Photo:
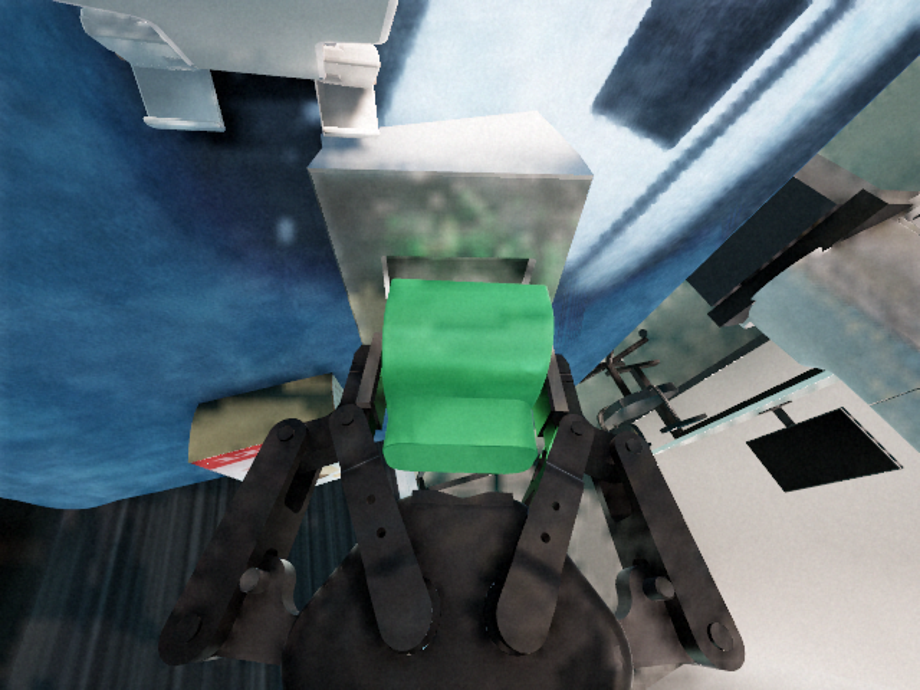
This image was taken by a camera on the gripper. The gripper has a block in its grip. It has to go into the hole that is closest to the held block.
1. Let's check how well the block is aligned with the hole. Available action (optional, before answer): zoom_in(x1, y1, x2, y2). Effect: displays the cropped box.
zoom_in(250, 190, 580, 520)
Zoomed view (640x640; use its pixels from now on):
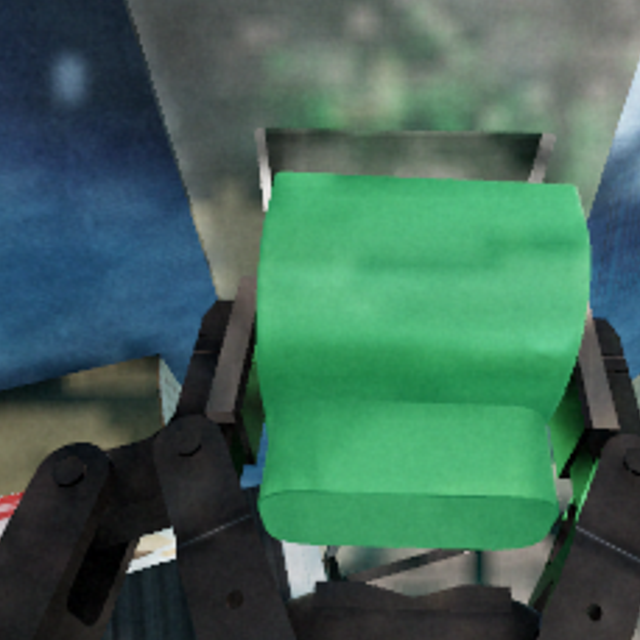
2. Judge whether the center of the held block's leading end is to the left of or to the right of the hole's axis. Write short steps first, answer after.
Leading end at [412, 274], hole at [397, 236]
Gap along the axis ≈ 9.2 mm
Pushed straight in, it lands at [411, 248]
Its miss has a component of 14.3 px right
Scale that way ≈ 3.85 px/mm
Offset = 14.3 / 3.85 = 3.7 mm
=> right
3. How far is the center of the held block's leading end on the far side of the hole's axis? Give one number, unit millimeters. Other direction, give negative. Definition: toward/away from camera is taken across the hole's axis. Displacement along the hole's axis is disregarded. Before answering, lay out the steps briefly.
Leading end at [412, 274], hole at [397, 236]
Gap along the axis ≈ 9.2 mm
Pushed straight in, it lands at [411, 248]
Its miss has a component of 12.4 px to the far side
Scale that way ≈ 2.77 px/mm
Offset = 12.4 / 2.77 = 4.5 mm
=> 4.5
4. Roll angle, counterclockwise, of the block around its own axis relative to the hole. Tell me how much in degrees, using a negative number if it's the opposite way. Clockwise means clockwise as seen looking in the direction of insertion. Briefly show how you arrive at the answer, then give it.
Across its leading end, its midline runs from [278, 268] to [544, 279]
Matched to the hole, that would run from [278, 270] to [545, 277]
So it's rolled about 1° clockwise
=> -1
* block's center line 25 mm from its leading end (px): [411, 354]
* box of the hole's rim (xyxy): [240, 127, 556, 315]
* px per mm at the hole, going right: 3.9
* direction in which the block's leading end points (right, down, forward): [0.01, -0.76, 0.65]
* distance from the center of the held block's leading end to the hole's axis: 5.8 mm
